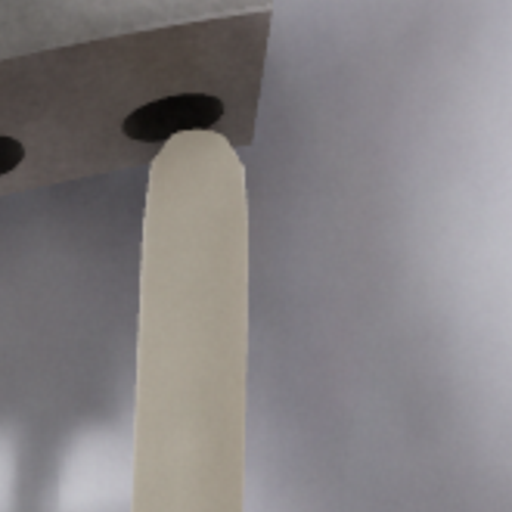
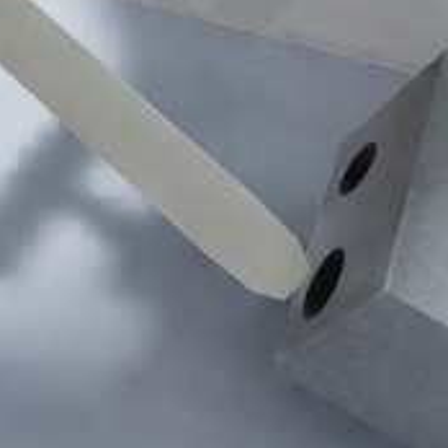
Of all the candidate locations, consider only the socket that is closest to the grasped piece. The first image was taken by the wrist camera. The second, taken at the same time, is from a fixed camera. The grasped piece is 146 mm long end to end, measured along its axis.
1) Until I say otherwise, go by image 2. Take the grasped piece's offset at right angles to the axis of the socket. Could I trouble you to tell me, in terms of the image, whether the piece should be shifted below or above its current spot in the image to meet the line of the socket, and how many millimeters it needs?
Above, 2.1 mm
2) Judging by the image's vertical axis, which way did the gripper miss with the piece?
Down
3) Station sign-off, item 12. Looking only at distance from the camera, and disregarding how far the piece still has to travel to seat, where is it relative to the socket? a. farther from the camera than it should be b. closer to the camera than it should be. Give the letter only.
b
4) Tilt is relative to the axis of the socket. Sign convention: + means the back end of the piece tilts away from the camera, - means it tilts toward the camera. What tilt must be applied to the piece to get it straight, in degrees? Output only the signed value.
-9.0
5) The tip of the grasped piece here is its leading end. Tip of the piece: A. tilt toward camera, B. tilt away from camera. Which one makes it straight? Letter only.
B
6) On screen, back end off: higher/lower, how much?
Higher, 12.4°
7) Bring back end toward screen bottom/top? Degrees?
Toward screen bottom, 12.4°
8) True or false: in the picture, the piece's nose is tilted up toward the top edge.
False
